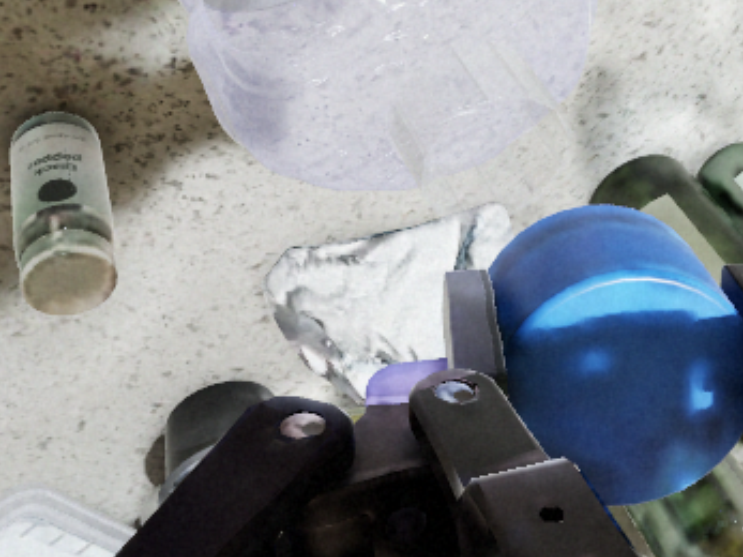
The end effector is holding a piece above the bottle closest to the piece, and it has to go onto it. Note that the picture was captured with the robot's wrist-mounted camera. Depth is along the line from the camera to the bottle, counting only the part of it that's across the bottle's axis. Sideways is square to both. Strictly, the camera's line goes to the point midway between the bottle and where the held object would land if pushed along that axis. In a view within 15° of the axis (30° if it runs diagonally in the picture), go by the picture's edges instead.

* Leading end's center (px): x=589, y=310
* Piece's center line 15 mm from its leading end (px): x=609, y=355
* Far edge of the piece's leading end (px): x=639, y=395
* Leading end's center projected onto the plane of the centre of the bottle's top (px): x=485, y=149
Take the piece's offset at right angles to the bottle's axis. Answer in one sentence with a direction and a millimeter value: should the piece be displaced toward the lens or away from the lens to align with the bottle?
It should be displaced 5.6 mm away from the lens.
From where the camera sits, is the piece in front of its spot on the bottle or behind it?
in front
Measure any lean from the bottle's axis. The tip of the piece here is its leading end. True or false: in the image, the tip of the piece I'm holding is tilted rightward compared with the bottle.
True
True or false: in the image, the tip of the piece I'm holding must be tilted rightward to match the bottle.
False
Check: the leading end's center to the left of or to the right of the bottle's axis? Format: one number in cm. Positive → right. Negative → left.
-0.08
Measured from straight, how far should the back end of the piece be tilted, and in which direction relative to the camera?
24.8°, away from the camera
